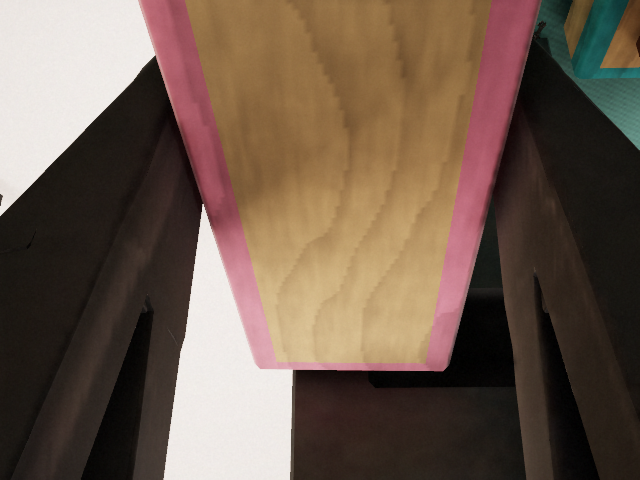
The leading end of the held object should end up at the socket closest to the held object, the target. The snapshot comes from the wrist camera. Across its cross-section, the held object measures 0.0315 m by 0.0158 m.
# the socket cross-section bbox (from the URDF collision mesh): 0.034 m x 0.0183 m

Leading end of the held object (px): [351, 328]
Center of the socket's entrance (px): [465, 335]
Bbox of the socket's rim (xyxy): [365, 286, 573, 387]
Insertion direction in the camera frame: [0.03, 0.50, 0.87]
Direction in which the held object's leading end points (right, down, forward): [0.05, 0.54, 0.84]

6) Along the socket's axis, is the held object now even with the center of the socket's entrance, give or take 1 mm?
No
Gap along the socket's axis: 4.7 mm
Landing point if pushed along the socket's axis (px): [351, 339]

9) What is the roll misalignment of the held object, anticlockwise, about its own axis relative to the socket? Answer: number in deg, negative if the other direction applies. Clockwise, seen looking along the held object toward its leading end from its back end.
-2

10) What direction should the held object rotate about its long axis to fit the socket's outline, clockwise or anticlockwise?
Anticlockwise

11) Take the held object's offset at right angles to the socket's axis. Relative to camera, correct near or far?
Far

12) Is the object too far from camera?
No

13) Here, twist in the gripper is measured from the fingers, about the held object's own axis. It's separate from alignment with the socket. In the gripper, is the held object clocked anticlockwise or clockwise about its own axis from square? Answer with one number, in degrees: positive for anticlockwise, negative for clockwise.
-1

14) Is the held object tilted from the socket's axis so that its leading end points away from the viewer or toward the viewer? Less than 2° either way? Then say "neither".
Toward

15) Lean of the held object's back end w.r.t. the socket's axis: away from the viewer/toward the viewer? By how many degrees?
Away, 3°

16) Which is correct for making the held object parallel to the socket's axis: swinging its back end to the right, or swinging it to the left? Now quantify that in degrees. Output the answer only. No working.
Right, 2°
